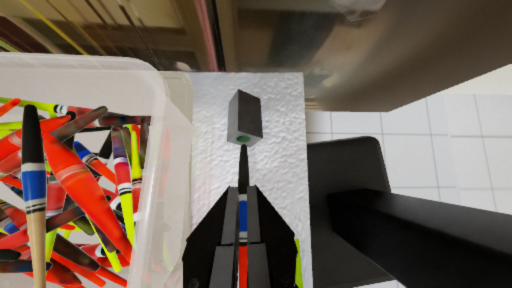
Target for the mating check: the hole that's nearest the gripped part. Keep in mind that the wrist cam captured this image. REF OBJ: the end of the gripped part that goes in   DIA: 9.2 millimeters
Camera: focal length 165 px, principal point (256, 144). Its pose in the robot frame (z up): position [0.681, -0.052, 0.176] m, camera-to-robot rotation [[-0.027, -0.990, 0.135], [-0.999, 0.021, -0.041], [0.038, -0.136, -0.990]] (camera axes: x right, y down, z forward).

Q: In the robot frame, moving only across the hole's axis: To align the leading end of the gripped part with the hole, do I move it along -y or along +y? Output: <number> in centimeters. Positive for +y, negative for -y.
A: +0.04
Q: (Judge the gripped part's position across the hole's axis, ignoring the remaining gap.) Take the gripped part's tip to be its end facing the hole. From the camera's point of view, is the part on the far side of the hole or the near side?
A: The far side
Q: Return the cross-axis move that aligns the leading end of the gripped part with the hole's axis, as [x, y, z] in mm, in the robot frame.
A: [1.0, 0.4, 2.7]
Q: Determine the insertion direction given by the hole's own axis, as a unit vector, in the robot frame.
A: [0.94, 0.00, -0.35]
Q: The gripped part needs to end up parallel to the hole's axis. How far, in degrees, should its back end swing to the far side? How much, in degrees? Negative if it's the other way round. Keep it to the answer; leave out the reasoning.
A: -0.4
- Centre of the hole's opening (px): (243, 138)
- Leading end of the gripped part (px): (243, 145)
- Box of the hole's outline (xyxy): [236, 135, 249, 141]
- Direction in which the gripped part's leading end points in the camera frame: [-0.04, -0.88, 0.47]
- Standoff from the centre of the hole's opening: 0.43 cm
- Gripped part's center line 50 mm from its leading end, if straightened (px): (244, 206)
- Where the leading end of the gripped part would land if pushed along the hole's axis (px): (243, 140)
